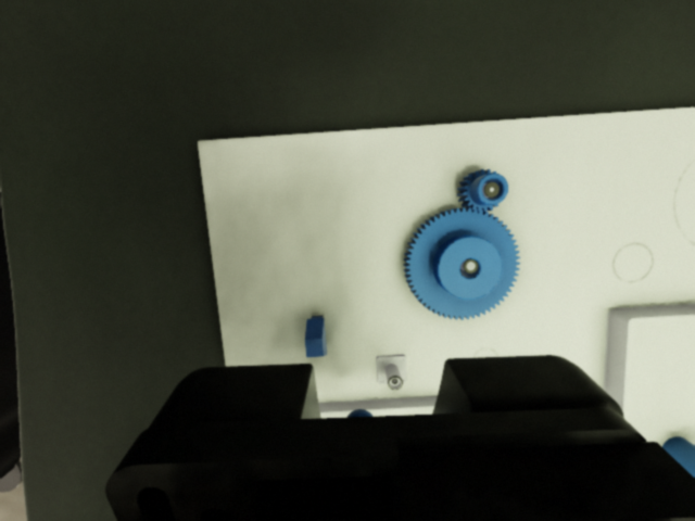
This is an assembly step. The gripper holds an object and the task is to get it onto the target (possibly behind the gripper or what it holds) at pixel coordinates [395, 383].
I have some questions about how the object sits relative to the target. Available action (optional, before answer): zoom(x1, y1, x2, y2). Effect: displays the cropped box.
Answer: zoom(290, 320, 450, 480)
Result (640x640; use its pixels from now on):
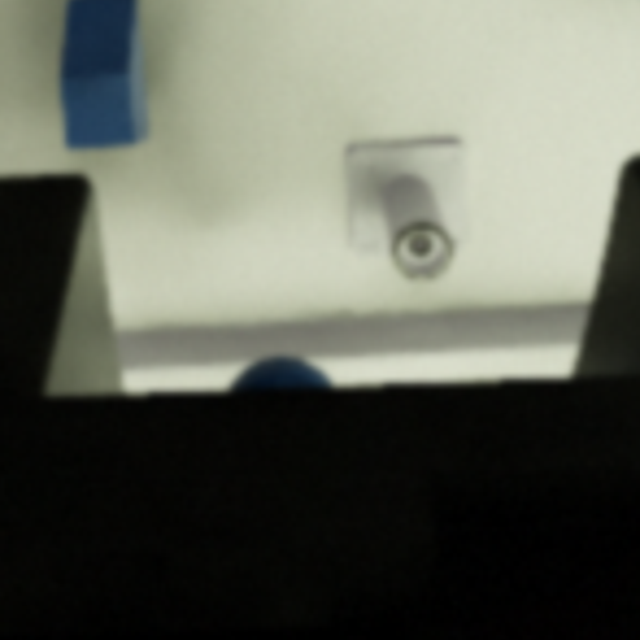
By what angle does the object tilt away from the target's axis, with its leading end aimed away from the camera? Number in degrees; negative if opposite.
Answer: 4.8
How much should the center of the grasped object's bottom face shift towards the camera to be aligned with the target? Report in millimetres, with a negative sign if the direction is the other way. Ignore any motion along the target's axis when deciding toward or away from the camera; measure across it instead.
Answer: 3.7
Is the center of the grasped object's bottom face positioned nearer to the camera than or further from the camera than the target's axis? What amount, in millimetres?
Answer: 3.7 mm further
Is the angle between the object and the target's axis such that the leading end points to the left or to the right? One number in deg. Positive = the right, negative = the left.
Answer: -1.7
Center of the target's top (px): (422, 253)
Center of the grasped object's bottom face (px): (281, 413)
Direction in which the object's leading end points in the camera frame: [-0.01, -0.05, 1.00]
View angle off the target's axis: 30.4 degrees
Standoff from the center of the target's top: 23.9 mm
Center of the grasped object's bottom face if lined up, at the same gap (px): (452, 359)
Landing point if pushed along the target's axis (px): (275, 301)
